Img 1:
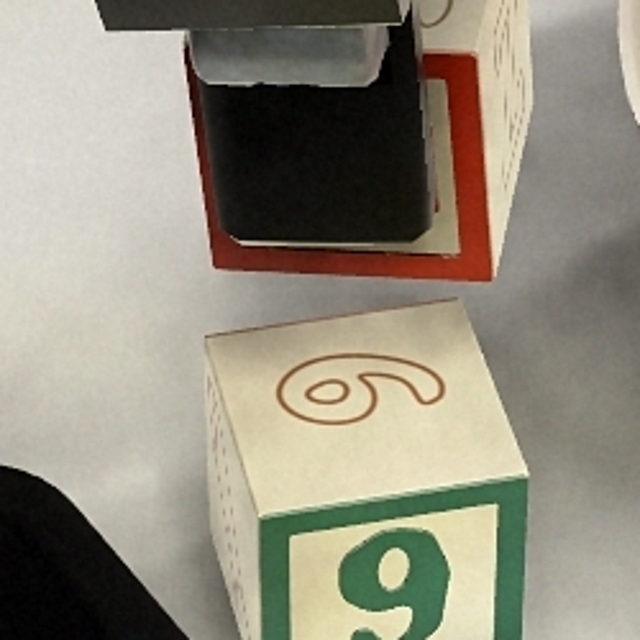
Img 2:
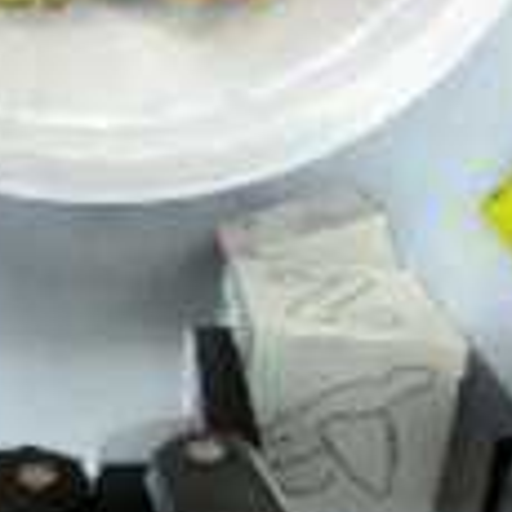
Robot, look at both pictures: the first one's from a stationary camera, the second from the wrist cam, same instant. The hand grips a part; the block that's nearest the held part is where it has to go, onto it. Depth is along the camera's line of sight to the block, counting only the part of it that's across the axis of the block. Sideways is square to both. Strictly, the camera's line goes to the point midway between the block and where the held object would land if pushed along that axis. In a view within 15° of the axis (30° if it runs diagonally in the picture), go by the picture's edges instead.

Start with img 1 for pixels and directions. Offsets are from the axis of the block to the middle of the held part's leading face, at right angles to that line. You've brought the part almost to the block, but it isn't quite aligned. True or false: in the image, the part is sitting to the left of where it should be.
False

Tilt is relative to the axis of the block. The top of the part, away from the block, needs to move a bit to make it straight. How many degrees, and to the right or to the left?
5° to the right

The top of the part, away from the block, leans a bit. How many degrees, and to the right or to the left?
5° to the left

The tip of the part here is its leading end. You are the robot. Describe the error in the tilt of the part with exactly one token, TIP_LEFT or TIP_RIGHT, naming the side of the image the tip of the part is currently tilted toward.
TIP_RIGHT

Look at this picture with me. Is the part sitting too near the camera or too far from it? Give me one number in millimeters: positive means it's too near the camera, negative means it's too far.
-7.2 mm

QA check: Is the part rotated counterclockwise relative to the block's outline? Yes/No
No
